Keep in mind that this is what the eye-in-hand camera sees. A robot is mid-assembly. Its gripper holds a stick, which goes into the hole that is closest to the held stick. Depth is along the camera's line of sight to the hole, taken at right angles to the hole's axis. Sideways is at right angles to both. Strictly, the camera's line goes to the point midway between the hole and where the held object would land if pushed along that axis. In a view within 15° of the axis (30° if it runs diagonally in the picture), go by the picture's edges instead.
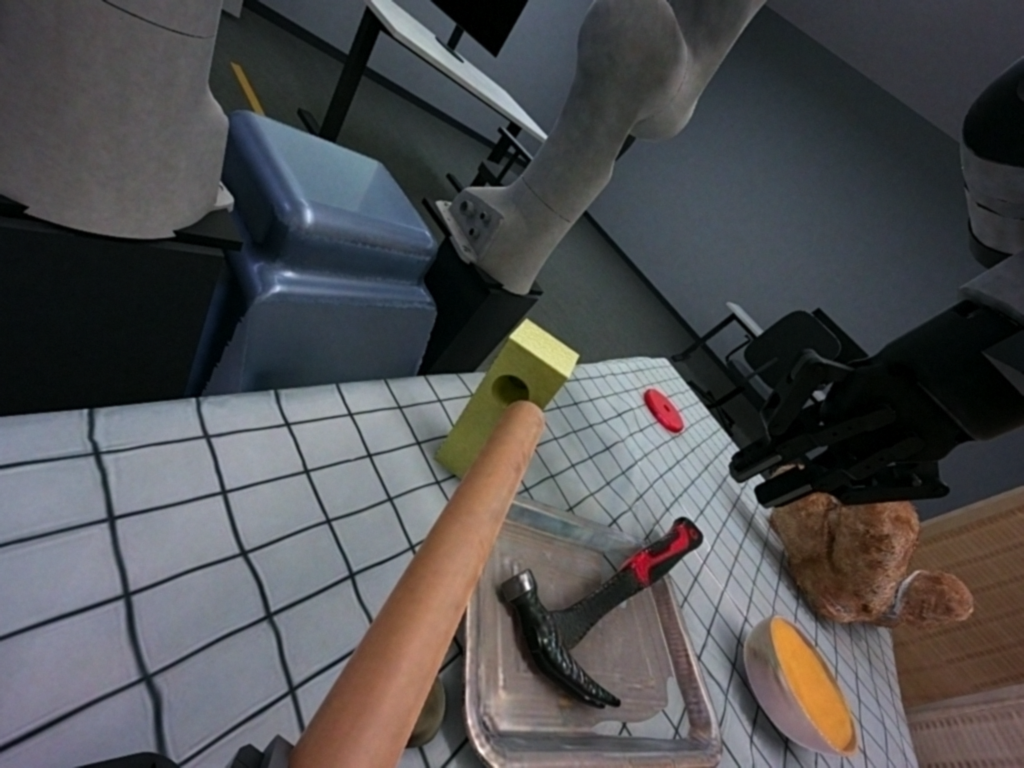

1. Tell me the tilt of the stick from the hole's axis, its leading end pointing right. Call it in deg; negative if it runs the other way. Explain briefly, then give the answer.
Leading end at (525, 418)
50 mm back along its center line: (500, 465)
If it were straight, that would be at (500, 463)
The difference has a component of 1.3 px right
At about 1.81 px/mm, that's 1.3 / 1.81 = 0.7 mm
Its back end leans asin(0.7 / 50) = 1° that way, so its leading end points left
So: -1
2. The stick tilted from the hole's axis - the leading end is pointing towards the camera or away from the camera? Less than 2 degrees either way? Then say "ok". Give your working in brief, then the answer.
Leading end at (525, 418)
50 mm back along its center line: (500, 465)
If it were straight, that would be at (500, 463)
The difference has a component of 1.2 px away from the camera
At about 1.36 px/mm, that's 1.2 / 1.36 = 0.9 mm
Its back end leans asin(0.9 / 50) = 1° that way, so its leading end points towards the camera
So: ok
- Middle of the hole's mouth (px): (510, 392)
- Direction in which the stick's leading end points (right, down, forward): [0.30, -0.45, 0.84]
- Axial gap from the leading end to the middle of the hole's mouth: 27.3 mm
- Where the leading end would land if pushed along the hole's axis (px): (536, 398)
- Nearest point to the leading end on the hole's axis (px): (497, 411)
